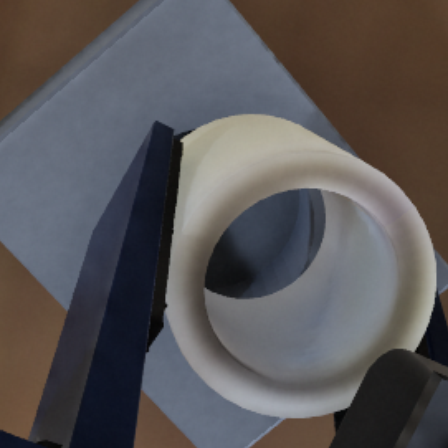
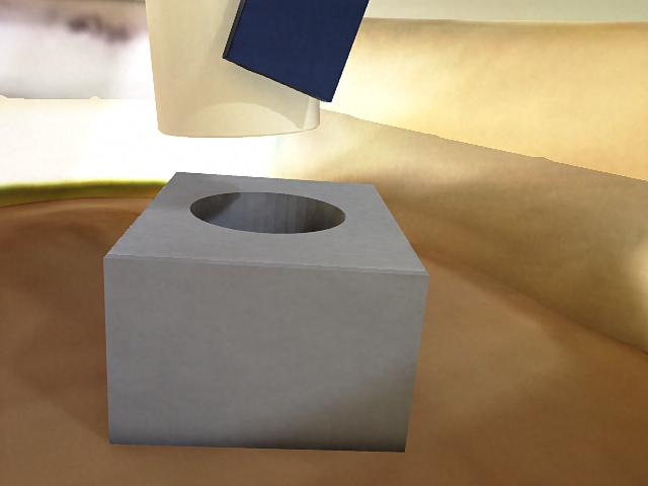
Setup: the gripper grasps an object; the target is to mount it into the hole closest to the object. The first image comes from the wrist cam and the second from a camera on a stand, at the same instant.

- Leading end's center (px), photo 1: x=248, y=222
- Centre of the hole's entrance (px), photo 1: x=213, y=227
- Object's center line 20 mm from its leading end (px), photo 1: x=269, y=246
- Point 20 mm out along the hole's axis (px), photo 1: x=220, y=254
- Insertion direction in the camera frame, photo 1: [-0.08, -0.25, 0.96]
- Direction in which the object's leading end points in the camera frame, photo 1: [-0.17, -0.20, 0.96]
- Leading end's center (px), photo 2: x=240, y=128
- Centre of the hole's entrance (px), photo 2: x=268, y=210
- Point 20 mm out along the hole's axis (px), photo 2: x=272, y=138
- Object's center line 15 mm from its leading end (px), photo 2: x=236, y=69
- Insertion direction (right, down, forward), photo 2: [-0.08, 0.95, 0.30]
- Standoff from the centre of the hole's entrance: 22 mm
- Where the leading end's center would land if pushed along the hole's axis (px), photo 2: x=237, y=210
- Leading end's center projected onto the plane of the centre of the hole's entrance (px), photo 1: x=238, y=195
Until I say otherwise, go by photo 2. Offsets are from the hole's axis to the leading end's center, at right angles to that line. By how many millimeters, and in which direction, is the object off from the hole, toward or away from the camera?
2 mm toward the camera
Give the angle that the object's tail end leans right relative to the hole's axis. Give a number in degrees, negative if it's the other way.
-5.7
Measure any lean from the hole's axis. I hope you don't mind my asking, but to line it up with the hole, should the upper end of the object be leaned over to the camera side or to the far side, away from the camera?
Camera side
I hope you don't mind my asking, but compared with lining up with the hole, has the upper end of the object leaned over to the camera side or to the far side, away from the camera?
Far side
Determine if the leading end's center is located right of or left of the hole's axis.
Left
